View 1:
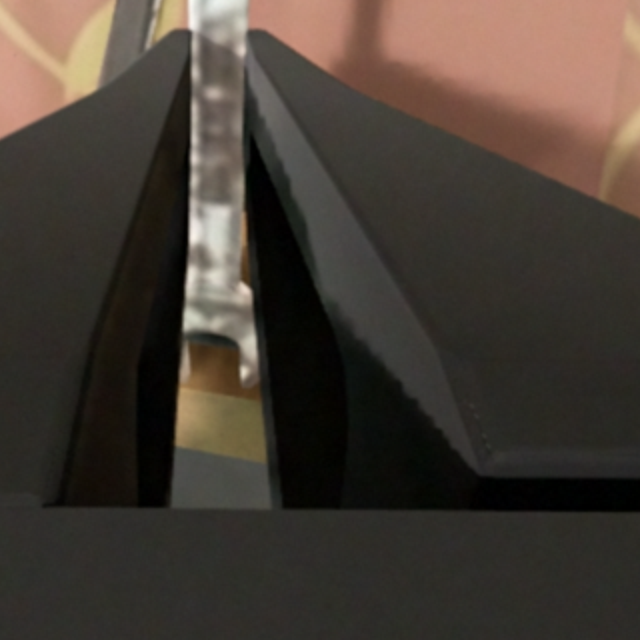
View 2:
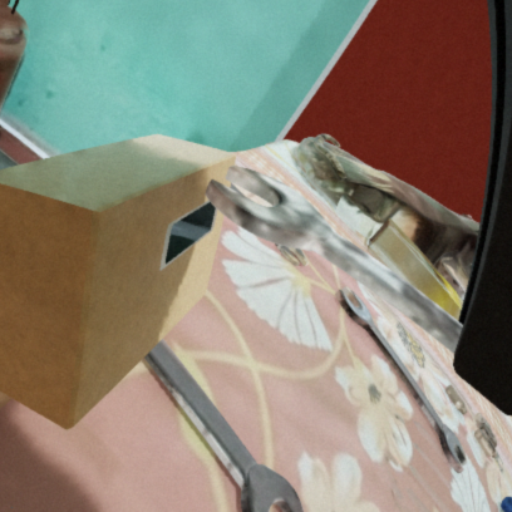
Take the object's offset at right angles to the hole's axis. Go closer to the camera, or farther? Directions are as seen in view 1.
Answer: Farther.
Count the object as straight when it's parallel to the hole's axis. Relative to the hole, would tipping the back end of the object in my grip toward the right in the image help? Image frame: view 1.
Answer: No
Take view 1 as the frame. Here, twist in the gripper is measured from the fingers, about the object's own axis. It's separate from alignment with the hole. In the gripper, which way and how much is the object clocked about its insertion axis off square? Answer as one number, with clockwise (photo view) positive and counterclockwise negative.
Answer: 6°
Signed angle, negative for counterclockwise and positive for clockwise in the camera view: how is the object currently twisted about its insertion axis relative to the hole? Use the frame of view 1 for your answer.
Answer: -7°
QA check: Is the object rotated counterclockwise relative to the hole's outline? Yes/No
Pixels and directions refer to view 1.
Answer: Yes
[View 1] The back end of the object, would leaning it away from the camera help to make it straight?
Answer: No
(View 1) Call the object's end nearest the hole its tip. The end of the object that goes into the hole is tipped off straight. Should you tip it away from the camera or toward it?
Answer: away
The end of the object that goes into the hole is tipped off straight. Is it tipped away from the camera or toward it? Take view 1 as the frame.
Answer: toward
